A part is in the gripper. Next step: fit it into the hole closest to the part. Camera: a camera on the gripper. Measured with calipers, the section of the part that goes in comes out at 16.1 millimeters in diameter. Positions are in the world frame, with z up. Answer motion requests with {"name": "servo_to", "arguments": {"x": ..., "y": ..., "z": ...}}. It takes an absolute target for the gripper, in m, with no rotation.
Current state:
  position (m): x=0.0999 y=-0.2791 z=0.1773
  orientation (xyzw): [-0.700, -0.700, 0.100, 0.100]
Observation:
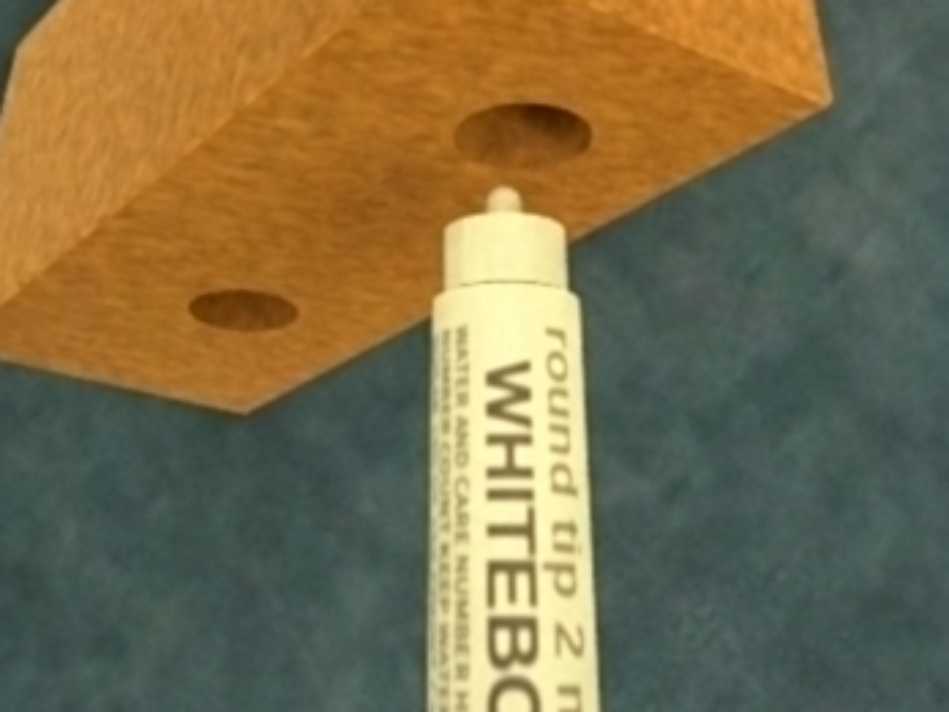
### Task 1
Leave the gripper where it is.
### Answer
{"name": "servo_to", "arguments": {"x": 0.0999, "y": -0.2791, "z": 0.1773}}
